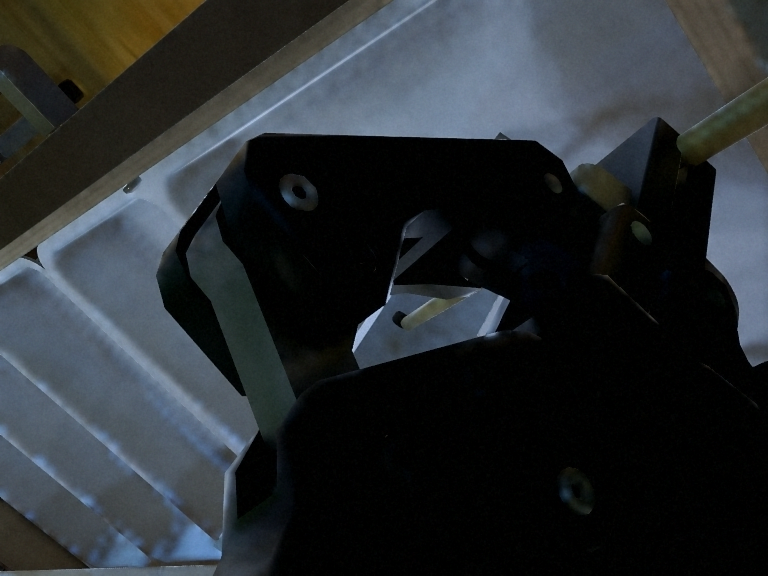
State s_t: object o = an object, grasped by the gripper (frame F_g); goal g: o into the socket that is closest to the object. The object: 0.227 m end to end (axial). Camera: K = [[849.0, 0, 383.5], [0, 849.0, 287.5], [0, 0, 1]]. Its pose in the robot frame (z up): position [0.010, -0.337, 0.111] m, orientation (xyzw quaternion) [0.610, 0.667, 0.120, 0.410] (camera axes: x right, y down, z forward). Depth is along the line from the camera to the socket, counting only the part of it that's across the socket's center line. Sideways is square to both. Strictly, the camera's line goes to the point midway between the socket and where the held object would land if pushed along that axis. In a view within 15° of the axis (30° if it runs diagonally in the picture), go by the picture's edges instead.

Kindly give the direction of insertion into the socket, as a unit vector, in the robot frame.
[0.86, -0.50, 0.00]

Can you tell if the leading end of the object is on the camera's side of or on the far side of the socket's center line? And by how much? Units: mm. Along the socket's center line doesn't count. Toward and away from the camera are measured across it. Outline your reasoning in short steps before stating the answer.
Leading end at (407, 323), socket at (401, 319)
Gap along the axis ≈ 4.5 mm
Pushed straight in, it lands at (401, 330)
Its miss has a component of 8.4 px towards the camera
Scale that way ≈ 2.51 px/mm
Offset = 8.4 / 2.51 = 3.3 mm
Answer: camera's side, 3.3 mm

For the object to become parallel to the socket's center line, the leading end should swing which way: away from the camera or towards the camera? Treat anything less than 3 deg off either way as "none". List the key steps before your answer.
If it were straight, the object would be seen about 39° from end-on
It's seen about 34° from end-on
Its back end leans 39 - 34 = 5° towards the camera, so its leading end points away from the camera
Answer: towards

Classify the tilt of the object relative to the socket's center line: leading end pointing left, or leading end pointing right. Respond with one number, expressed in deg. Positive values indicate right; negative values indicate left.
-10

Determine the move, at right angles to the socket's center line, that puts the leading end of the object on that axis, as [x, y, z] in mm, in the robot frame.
[-0.8, -1.4, -3.6]

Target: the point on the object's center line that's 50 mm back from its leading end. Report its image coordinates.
(499, 266)

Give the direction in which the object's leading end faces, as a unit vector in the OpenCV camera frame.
[-0.46, 0.33, 0.83]

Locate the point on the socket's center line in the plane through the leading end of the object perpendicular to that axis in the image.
(407, 312)
